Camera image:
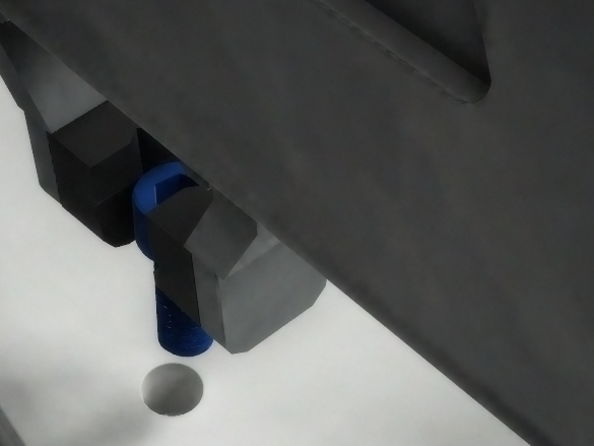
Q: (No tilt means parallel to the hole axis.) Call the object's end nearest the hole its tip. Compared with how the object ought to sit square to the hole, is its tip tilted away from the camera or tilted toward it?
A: Toward it
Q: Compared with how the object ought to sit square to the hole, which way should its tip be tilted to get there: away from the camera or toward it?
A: Away from the camera
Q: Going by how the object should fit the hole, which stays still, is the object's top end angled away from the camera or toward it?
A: The top end is angled 9 degrees away from the camera.
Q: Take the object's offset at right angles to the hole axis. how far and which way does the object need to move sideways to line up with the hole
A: 2.3 mm left
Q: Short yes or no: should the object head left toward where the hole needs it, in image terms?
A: Yes
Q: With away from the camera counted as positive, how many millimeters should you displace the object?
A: -1.9 mm
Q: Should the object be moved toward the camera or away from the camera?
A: toward the camera
